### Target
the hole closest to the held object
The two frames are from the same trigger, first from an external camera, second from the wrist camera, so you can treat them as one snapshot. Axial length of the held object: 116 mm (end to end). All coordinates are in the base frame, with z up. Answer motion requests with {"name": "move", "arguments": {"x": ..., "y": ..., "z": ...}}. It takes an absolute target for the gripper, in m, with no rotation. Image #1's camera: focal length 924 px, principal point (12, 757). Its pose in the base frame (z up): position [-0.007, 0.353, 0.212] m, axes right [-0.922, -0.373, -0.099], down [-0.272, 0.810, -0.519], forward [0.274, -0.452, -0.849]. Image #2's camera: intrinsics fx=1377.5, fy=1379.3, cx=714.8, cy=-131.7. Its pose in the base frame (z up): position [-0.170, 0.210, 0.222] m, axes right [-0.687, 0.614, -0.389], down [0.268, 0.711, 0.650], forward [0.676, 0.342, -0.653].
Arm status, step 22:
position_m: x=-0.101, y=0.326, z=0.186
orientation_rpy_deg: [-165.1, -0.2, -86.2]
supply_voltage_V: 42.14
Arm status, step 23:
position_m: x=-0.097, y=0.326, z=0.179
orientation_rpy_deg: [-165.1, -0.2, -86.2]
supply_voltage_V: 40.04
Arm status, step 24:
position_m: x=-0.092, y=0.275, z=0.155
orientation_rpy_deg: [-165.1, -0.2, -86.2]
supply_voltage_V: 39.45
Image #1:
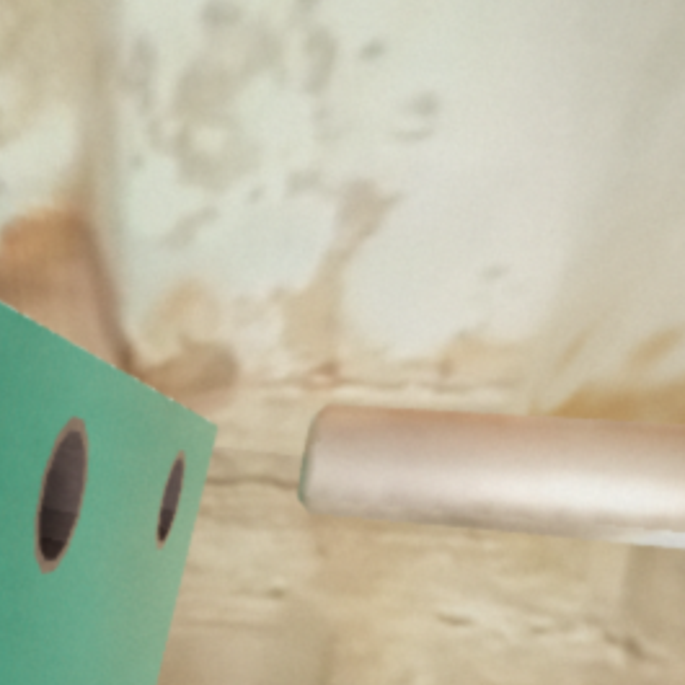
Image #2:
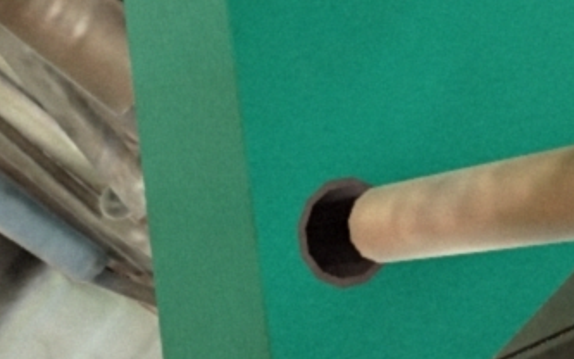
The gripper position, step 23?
x=-0.097, y=0.326, z=0.179
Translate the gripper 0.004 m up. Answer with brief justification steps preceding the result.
Now at x=-0.092, y=0.275, z=0.155
Move by x=0.000, y=0.000, z=0.004
x: -0.092 + 0.000 = -0.092
y: 0.275 + 0.000 = 0.275
z: 0.155 + 0.004 = 0.159
So: {"name": "move", "arguments": {"x": -0.092, "y": 0.275, "z": 0.159}}
